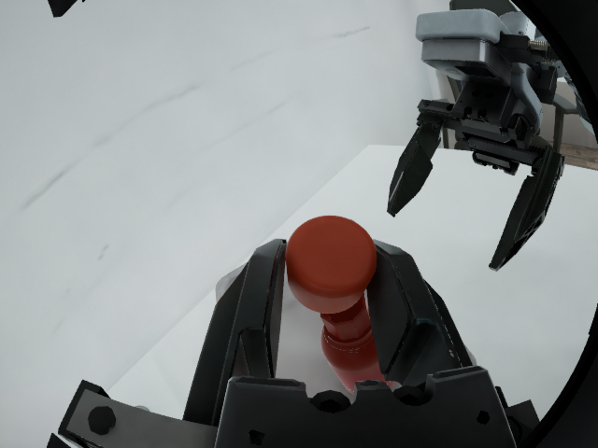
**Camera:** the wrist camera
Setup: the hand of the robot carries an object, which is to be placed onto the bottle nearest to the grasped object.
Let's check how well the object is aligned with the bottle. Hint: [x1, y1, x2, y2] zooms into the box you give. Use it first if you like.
[220, 200, 430, 410]
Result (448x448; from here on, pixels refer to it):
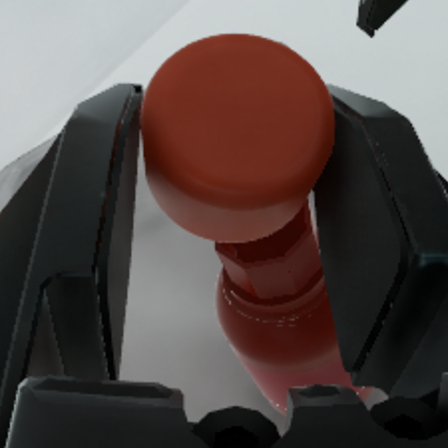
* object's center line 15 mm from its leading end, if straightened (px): (204, 102)
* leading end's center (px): (229, 162)
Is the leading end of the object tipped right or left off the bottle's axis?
left
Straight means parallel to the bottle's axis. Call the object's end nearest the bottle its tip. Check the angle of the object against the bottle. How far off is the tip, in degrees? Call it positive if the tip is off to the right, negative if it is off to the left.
-14°
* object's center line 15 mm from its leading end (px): (238, 123)
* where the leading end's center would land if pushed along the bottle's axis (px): (272, 264)
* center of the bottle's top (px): (262, 223)
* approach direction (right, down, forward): [0.34, 0.76, 0.55]
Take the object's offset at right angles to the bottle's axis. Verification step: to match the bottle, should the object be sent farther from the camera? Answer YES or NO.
YES
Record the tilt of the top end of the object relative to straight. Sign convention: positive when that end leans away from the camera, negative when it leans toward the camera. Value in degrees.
-24°
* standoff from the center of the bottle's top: 36 mm
